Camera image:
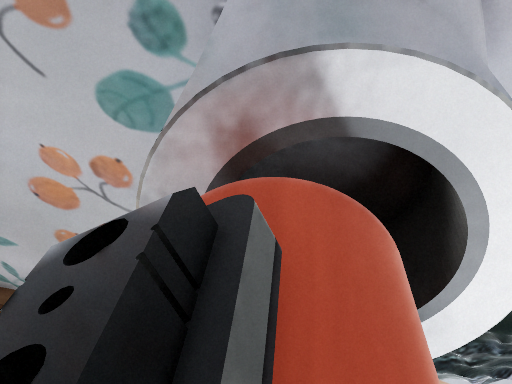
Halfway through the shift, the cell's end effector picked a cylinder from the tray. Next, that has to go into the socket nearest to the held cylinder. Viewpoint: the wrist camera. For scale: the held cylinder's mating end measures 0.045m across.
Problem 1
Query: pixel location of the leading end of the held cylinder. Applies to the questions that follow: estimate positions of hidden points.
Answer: (273, 287)
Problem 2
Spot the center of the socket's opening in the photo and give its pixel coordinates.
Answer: (336, 246)
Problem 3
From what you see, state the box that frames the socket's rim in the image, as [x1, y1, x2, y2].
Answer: [214, 136, 467, 330]
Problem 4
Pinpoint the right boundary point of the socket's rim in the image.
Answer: (465, 251)
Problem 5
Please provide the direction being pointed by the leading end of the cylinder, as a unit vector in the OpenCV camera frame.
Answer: [0.08, -0.45, 0.89]
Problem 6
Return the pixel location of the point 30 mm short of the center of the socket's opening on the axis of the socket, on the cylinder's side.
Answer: (343, 380)
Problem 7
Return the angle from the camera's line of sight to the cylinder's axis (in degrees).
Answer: 38
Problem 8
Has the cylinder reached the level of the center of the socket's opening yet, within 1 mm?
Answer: no
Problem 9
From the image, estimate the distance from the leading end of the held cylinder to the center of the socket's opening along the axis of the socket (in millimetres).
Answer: 12.0
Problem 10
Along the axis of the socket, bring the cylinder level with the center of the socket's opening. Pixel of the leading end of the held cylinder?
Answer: (277, 243)
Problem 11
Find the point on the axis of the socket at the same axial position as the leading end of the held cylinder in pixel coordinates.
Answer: (338, 291)
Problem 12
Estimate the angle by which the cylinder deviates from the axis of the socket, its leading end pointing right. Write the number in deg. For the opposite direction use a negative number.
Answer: -1
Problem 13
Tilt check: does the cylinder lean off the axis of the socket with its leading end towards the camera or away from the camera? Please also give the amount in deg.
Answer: 7 deg away
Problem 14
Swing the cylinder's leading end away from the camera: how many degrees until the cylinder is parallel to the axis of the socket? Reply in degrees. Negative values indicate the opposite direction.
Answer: -7
